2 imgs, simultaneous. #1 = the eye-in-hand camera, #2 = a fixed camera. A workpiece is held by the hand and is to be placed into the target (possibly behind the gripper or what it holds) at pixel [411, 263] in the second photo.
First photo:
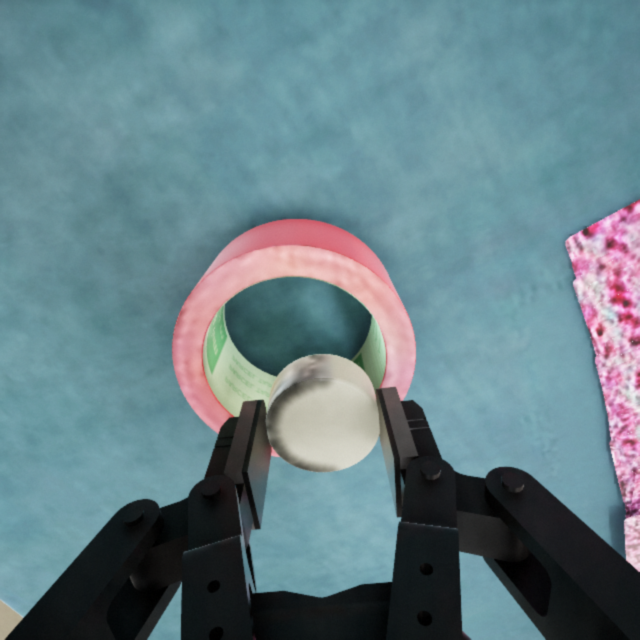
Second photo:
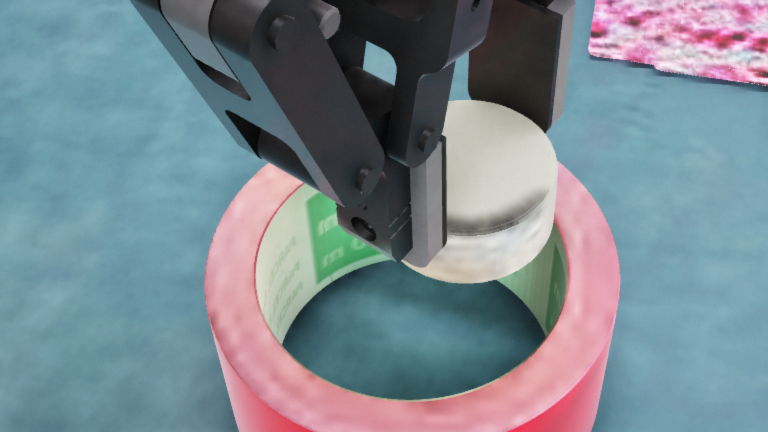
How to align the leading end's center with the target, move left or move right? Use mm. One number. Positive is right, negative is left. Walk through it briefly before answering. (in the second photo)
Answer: Leading end at [465, 215], target at [411, 263]
Gap along the axis ≈ 14.5 mm
Pushed straight in, it lands at [464, 252]
Its miss has a component of 53.6 px right
Scale that way ≈ 4.15 px/mm
Offset = 53.6 / 4.15 = 12.9 mm
=> -12.9
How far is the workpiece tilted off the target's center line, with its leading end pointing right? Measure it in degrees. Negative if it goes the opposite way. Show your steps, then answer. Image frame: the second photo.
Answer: Leading end at [465, 215]
10 mm back along its center line: [465, 187]
If it were straight, that would be at [466, 187]
The difference has a component of 0.6 px left
At about 4.43 px/mm, that's 0.6 / 4.43 = 0.1 mm
Its back end leans asin(0.1 / 10) = 1° that way, so its leading end points right
=> 1
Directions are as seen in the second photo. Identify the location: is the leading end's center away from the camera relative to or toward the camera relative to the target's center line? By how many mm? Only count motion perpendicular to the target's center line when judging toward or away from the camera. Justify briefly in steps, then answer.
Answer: The second photo: leading end at [465, 215], target at [411, 263]
The first photo: leading end at [322, 399], target at [294, 364]
Let g be the gap along the axis, d the offset away from the second photo's camera, and s the offset to the right in the second photo
s ≈ 12.9 mm
In the second photo it looks 10.8 mm out along the axis: 0.6 g + 0.8 d - 0.03 s = 10.8
In the first photo it looks 12.8 mm out along the axis: 0.5 g - 0.64 d + 0.59 s = 12.8
Solving: g = 14.4 mm, d = 3.2 mm
=> away, 3.2 mm
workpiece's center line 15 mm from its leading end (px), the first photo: [323, 423]
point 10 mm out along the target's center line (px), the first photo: [293, 376]
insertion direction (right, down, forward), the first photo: [-0.01, -0.41, 0.91]
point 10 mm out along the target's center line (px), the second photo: [410, 237]
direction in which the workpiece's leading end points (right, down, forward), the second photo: [0.05, 0.63, 0.77]
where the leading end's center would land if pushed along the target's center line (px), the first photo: [321, 379]
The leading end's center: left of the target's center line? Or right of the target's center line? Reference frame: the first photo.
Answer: right
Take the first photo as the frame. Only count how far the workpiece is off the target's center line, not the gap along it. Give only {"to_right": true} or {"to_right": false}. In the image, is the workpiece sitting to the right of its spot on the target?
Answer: {"to_right": true}
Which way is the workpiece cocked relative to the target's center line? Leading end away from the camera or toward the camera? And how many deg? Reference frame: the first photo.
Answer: away, 1°
